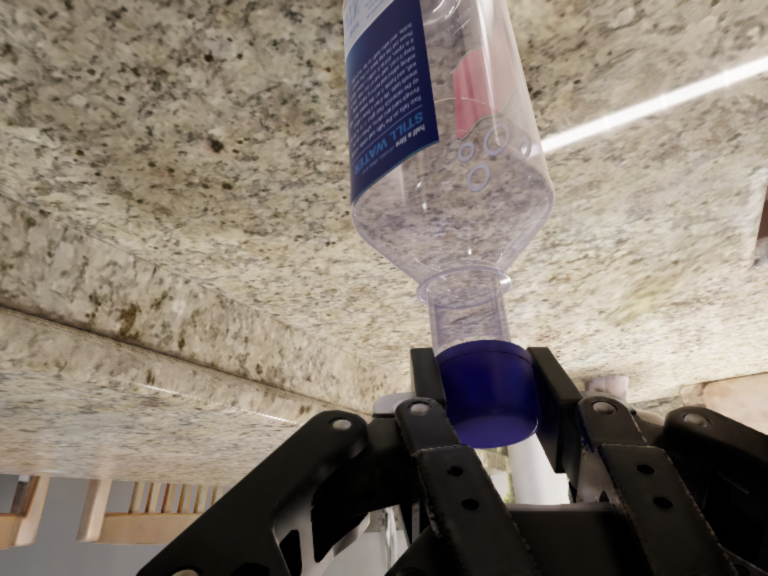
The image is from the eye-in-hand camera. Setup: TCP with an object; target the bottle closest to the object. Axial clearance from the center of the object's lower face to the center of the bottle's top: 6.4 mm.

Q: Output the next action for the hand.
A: Swing the object's rear end 12° to the far side, pivoting on its leading end. Shift the object 2 mm left and 2 mm to the far side. Then slide it straight on.

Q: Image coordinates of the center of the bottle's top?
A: (471, 348)

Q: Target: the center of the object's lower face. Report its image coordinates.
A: (479, 365)

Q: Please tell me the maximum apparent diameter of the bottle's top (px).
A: 79

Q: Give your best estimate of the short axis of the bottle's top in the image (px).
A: 25

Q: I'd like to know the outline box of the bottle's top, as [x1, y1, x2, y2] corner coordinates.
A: [433, 334, 511, 360]

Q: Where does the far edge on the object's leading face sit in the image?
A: (482, 387)

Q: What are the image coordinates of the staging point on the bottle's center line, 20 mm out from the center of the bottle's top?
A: (480, 410)

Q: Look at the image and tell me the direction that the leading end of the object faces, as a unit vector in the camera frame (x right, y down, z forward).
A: [-0.01, -0.80, 0.60]

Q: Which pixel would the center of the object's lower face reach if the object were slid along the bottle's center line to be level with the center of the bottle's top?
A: (476, 345)

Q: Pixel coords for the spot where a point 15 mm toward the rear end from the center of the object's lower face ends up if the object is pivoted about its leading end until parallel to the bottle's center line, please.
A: (486, 413)
